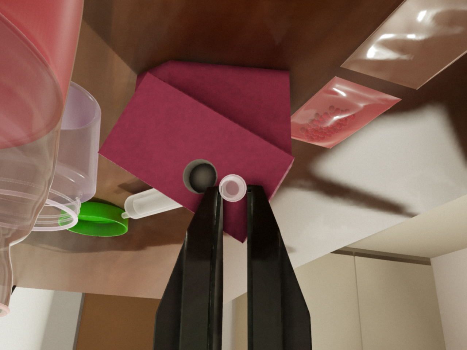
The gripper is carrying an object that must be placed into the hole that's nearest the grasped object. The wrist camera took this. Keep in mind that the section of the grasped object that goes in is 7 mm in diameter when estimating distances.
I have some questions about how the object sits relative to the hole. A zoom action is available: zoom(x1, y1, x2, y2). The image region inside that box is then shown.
zoom(150, 100, 330, 280)
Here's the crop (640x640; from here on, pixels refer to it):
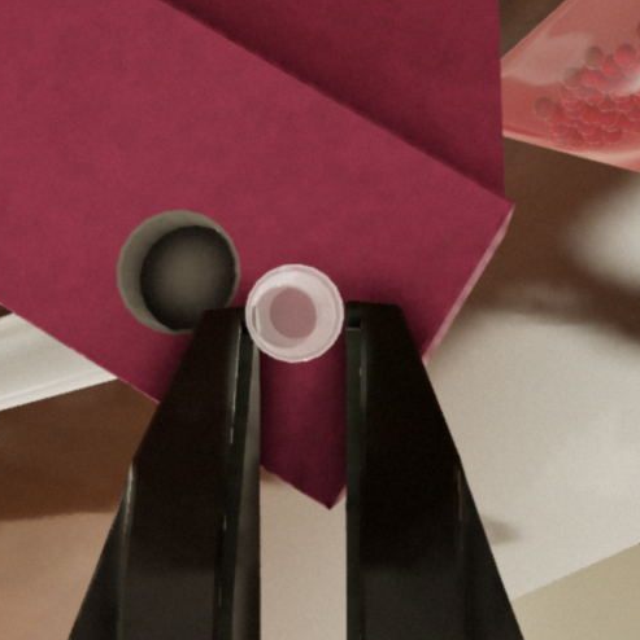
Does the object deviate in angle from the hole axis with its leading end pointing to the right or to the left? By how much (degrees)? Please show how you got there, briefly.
Leading end at (285, 316)
10 mm back along its center line: (292, 314)
If it were straight, that would be at (272, 310)
The difference has a component of 19.2 px to the right
At about 11.38 px/mm, that's 19.2 / 11.38 = 1.7 mm
Its rear end leans asin(1.7 / 10) = 10° that way, so its leading end points to the left
=> 10 deg left
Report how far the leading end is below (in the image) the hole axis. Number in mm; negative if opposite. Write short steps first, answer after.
Leading end at (285, 316), hole at (178, 272)
Gap along the axis ≈ 1.6 mm
Pushed straight in, it lands at (286, 317)
Its miss has a component of 46.3 px toward the bottom of the picture
Scale that way ≈ 10.43 px/mm
Offset = 46.3 / 10.43 = 4.4 mm
=> 4.4
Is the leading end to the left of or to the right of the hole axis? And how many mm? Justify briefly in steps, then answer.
Leading end at (285, 316), hole at (178, 272)
Gap along the axis ≈ 1.6 mm
Pushed straight in, it lands at (286, 317)
Its miss has a component of 108.9 px to the right
Scale that way ≈ 10.38 px/mm
Offset = 108.9 / 10.38 = 10.5 mm
=> 10.5 mm right
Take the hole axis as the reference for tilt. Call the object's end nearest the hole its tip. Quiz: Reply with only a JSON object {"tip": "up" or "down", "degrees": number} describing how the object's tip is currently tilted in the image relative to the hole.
{"tip": "up", "degrees": 2}
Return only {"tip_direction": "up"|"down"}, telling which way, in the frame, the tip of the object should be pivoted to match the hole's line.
{"tip_direction": "down"}
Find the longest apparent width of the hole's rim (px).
117
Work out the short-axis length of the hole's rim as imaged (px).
113
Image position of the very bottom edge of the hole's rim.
(177, 330)
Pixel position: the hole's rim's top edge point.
(178, 214)
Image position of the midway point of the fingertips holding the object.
(294, 300)
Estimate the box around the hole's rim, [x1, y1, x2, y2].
[121, 215, 235, 329]
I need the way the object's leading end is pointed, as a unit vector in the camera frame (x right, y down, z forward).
[-0.07, 0.06, 1.00]
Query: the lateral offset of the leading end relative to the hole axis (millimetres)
11.4
